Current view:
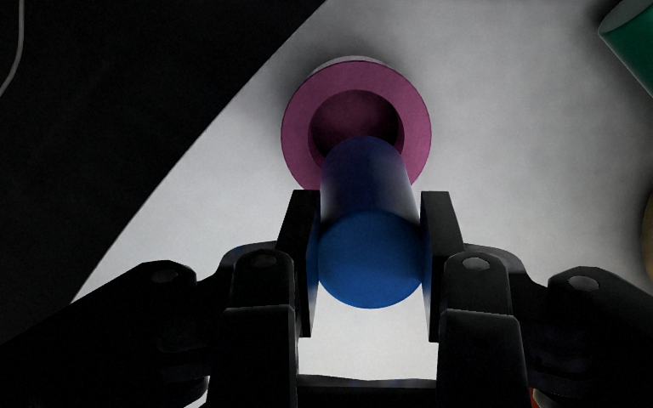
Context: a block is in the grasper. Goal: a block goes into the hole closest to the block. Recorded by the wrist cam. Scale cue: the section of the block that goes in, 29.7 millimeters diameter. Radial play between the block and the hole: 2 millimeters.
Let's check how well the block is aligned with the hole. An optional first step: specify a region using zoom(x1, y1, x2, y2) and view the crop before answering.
zoom(160, 0, 480, 320)
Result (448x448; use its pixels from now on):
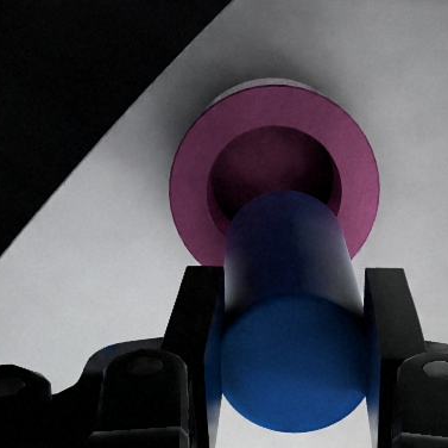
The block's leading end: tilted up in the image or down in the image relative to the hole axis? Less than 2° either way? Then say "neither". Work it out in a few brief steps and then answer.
Leading end at (284, 245)
50 mm back along its center line: (290, 339)
If it were straight, that would be at (293, 305)
The difference has a component of 34.8 px down in the image
At about 4.94 px/mm, that's 34.8 / 4.94 = 7.0 mm
Its back end leans asin(7.0 / 50) = 8° that way, so its leading end points up in the image
So: up
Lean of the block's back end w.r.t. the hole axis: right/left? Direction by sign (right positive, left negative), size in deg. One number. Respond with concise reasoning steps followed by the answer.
Leading end at (284, 245)
50 mm back along its center line: (290, 339)
If it were straight, that would be at (293, 305)
The difference has a component of 1.6 px left
At about 5.2 px/mm, that's 1.6 / 5.2 = 0.3 mm
Its back end leans asin(0.3 / 50) = 0° that way
So: 0
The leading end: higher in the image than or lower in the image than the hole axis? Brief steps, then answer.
Leading end at (284, 245), hole at (273, 193)
Gap along the axis ≈ 3.3 mm
Pushed straight in, it lands at (284, 242)
Its miss has a component of 48.8 px down in the image
Scale that way ≈ 3.93 px/mm
Offset = 48.8 / 3.93 = 12.4 mm
So: lower
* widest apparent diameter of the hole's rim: 136 px
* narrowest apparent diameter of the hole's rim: 132 px
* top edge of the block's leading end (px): (285, 188)
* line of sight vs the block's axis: 21°
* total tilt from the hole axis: 8°
